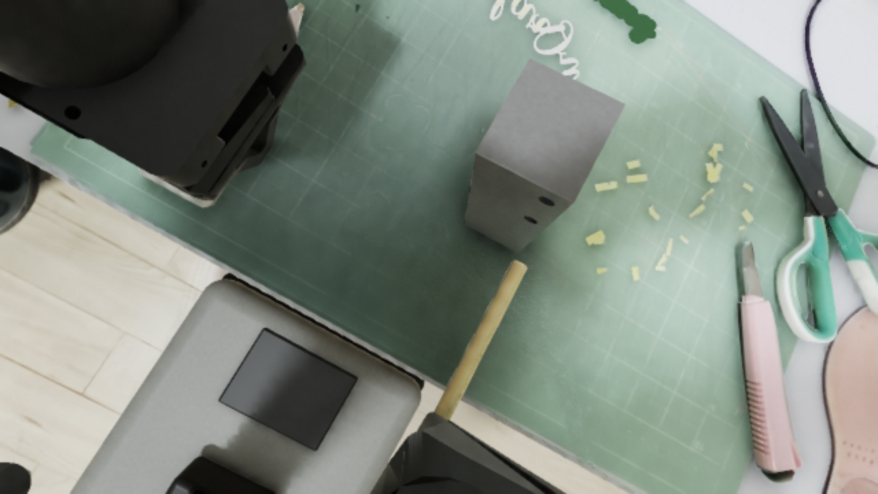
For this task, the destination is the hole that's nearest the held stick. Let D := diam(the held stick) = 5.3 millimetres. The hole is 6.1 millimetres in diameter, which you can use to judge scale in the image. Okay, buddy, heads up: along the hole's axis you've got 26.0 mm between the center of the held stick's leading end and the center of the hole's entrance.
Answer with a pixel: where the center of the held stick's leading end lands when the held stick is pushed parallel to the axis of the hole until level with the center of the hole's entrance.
(556, 195)

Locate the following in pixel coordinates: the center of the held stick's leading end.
(520, 263)

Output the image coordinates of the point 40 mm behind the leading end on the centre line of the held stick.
(461, 377)

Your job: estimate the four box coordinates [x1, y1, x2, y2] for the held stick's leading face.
[512, 259, 527, 267]

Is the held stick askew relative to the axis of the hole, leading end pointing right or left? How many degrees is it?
left, 1°

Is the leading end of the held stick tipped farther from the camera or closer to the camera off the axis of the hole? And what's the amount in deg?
farther, 1°

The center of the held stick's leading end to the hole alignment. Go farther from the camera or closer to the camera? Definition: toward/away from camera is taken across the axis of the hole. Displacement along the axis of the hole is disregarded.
farther

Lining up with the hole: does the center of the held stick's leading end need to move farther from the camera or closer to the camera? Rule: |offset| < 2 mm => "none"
farther

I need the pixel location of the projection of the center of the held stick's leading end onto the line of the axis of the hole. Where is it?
(512, 265)

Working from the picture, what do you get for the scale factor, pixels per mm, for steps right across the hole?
2.9

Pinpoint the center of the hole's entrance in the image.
(546, 201)

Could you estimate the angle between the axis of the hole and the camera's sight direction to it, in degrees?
69°
